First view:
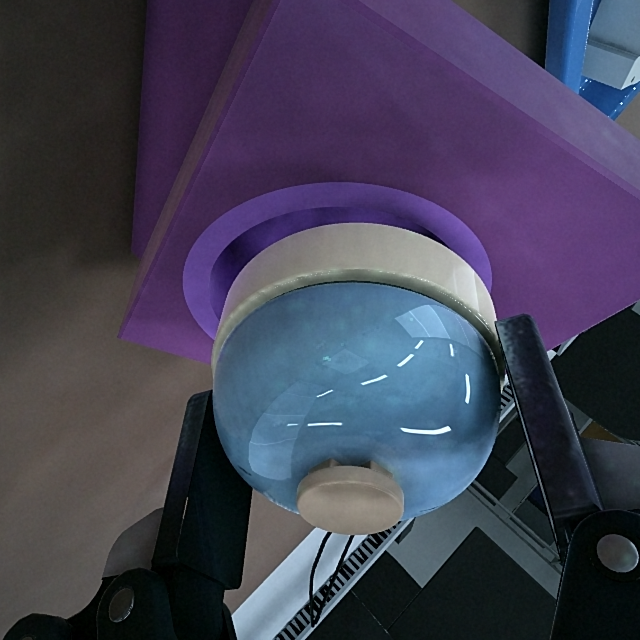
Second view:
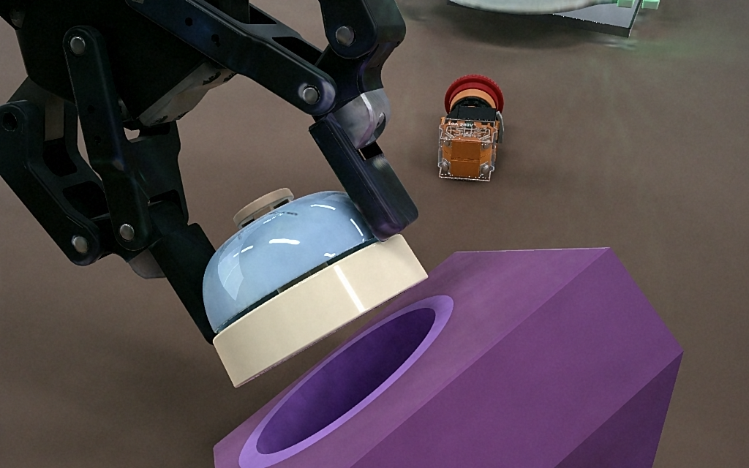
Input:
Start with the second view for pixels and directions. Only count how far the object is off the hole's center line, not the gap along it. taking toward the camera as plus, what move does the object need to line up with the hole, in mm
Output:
-2.3 mm
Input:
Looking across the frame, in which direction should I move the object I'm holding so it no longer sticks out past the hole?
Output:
To the left.
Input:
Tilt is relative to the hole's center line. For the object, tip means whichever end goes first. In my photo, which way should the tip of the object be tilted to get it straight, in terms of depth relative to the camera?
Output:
Away from the camera
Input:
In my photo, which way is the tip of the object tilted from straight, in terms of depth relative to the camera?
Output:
Toward the camera
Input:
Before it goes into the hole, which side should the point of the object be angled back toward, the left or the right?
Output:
It should be angled back toward the right.
